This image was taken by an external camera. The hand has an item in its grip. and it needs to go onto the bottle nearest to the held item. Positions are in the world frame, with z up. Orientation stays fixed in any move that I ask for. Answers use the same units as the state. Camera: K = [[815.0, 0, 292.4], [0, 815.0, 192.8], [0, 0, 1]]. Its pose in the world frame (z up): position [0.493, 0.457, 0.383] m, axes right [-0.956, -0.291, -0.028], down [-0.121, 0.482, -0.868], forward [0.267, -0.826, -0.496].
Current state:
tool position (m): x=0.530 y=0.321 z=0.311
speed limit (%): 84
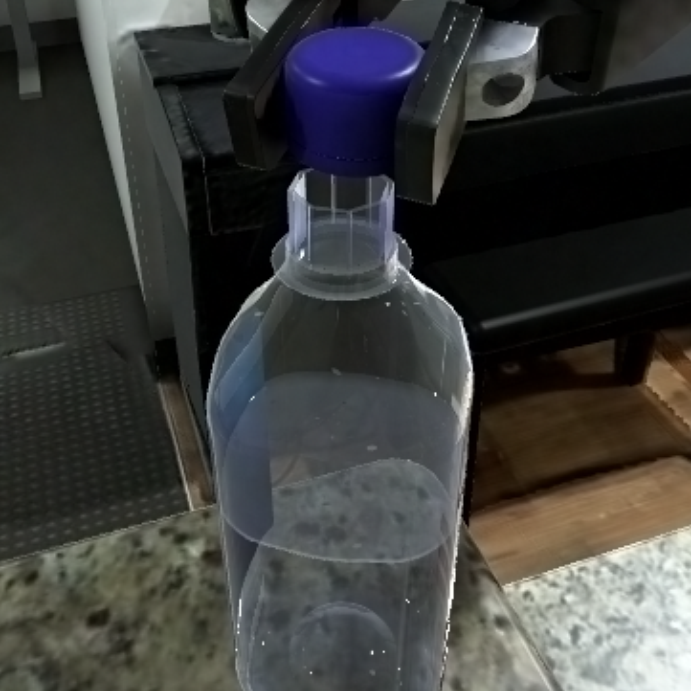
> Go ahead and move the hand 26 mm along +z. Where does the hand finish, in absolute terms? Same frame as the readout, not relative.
x=0.530 y=0.321 z=0.337
